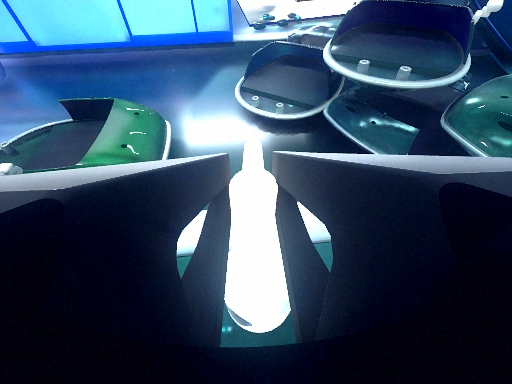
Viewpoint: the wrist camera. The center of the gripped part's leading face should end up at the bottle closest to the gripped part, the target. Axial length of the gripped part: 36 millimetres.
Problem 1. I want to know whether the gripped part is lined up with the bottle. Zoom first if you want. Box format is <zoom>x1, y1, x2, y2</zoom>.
<zoom>150, 90, 340, 280</zoom>
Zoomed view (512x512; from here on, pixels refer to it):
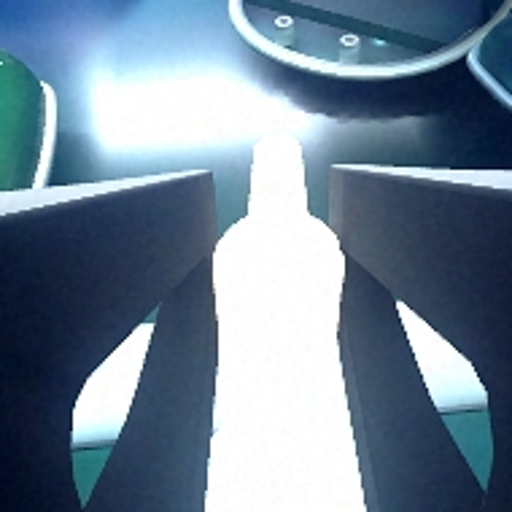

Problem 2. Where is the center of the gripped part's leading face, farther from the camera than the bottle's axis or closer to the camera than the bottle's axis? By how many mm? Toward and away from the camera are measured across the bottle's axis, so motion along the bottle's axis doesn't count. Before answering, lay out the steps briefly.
Lower end at (279, 340), bottle at (300, 439)
Gap along the axis ≈ 25.5 mm
Pushed straight on, it lands at (281, 420)
Its miss has a component of 19.3 px farther from the camera
Scale that way ≈ 5.32 px/mm
Offset = 19.3 / 5.32 = 3.6 mm
Answer: farther, 3.6 mm

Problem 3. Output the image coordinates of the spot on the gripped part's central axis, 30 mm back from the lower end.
(270, 185)

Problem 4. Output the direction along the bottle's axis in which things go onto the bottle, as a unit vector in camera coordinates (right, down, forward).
[0.01, 0.63, 0.77]

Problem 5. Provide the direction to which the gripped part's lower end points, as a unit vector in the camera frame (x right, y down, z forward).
[0.02, 0.64, 0.76]

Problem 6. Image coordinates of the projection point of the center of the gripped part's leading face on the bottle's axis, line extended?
(302, 362)

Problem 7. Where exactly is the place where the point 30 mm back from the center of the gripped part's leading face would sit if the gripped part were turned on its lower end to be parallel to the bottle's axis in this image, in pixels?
(274, 188)
